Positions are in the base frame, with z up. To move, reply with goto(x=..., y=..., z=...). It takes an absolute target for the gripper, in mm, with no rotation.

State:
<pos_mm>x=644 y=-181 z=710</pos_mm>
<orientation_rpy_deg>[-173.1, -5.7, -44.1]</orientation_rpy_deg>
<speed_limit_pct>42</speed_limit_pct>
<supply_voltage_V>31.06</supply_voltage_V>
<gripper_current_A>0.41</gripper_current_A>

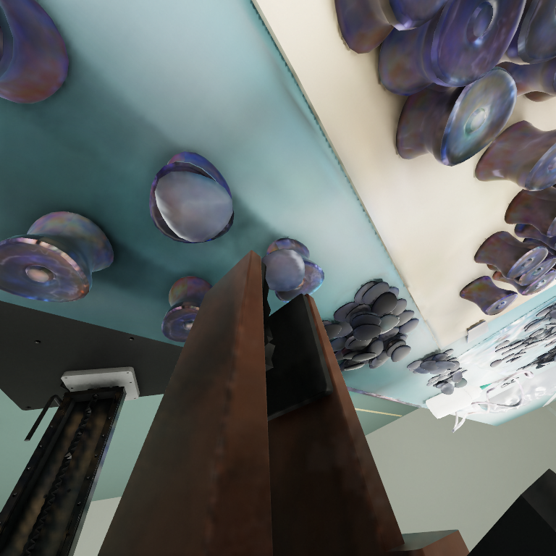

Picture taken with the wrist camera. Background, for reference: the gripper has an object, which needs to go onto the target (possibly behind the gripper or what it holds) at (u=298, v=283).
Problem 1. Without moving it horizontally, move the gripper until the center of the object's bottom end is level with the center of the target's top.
goto(x=644, y=-181, z=707)
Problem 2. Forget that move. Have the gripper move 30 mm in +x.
goto(x=674, y=-181, z=710)
